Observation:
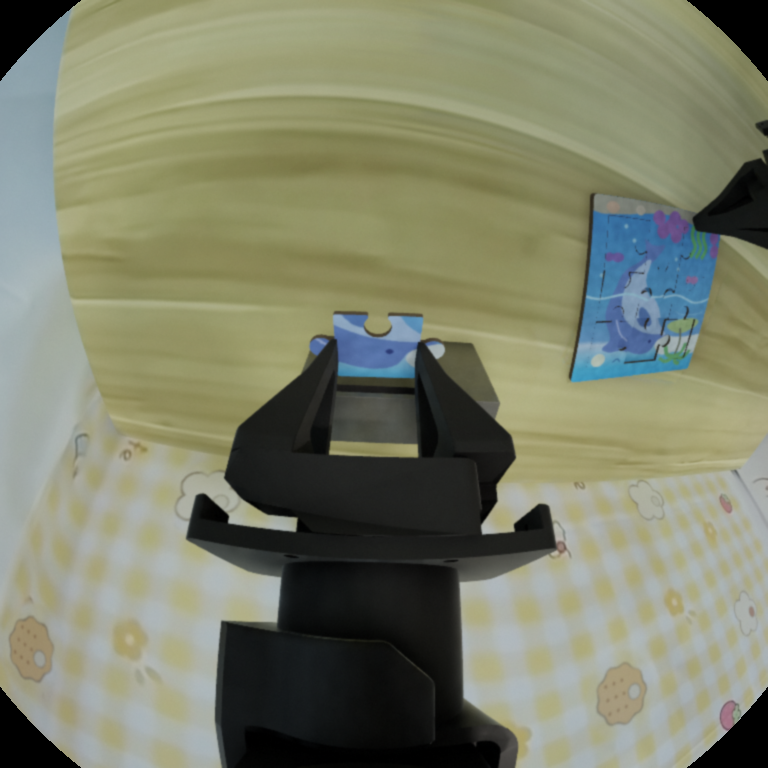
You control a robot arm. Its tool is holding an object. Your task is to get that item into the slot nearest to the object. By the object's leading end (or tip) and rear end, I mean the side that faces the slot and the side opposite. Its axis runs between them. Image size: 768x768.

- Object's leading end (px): (376, 375)
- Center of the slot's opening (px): (382, 389)
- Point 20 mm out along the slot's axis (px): (384, 356)
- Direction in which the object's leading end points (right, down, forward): [-0.04, 0.67, 0.75]
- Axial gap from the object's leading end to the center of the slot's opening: 8 mm
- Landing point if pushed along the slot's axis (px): (375, 387)
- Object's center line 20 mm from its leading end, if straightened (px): (378, 340)

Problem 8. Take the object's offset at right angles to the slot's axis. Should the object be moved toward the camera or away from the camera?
toward the camera

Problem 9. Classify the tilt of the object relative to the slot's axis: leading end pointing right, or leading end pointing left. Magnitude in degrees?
1° right

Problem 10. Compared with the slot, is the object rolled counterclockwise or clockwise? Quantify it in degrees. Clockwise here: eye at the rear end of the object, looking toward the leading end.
0°

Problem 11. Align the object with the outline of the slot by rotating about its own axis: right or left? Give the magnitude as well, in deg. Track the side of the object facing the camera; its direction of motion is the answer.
0°

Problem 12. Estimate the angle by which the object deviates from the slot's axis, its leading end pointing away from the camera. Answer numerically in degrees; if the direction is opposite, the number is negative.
14
